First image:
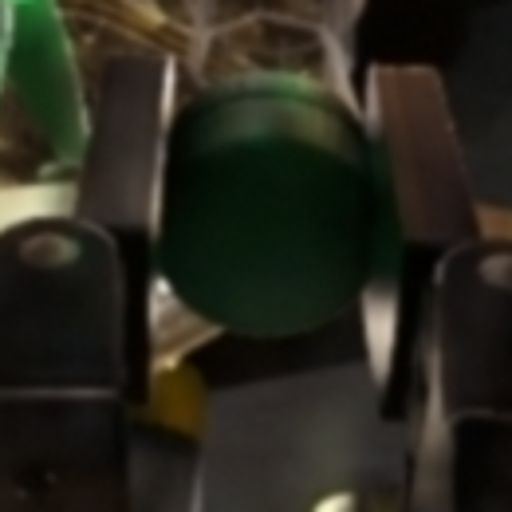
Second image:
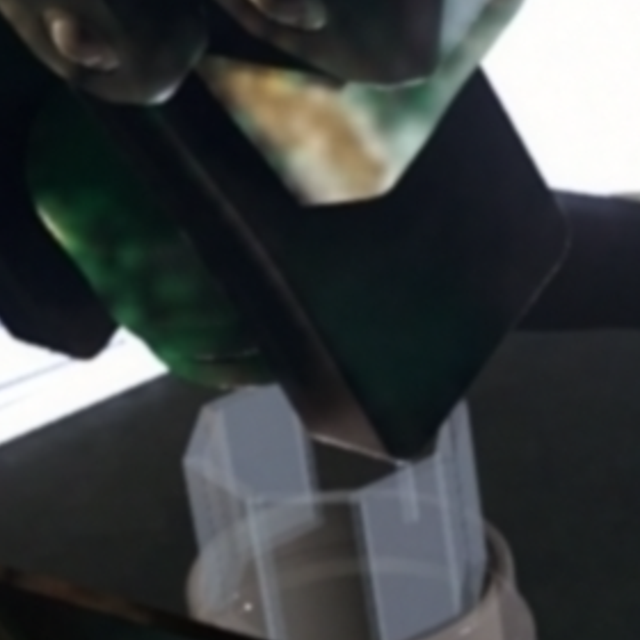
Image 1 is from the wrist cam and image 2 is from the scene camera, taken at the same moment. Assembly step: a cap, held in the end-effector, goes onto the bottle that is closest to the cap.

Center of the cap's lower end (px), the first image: [264, 166]
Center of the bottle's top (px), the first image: [268, 68]
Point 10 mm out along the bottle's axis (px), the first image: [264, 131]
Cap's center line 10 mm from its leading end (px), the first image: [265, 209]
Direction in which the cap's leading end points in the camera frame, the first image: [0.06, -0.51, 0.86]
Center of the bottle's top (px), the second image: [325, 431]
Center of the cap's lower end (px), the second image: [293, 249]
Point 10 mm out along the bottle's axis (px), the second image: [306, 314]
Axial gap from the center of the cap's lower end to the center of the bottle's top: 15.3 mm
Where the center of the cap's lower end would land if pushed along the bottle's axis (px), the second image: [321, 430]
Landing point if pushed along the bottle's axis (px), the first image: [270, 68]
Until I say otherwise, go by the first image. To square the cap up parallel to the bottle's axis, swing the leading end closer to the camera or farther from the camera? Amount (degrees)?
25° closer
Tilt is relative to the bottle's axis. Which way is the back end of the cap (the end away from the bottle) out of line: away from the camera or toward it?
Toward it
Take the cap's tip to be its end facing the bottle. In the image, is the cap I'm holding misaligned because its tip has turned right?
No
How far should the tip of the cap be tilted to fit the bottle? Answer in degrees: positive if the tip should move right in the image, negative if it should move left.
+2°
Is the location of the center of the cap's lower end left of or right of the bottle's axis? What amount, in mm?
0.3 mm right
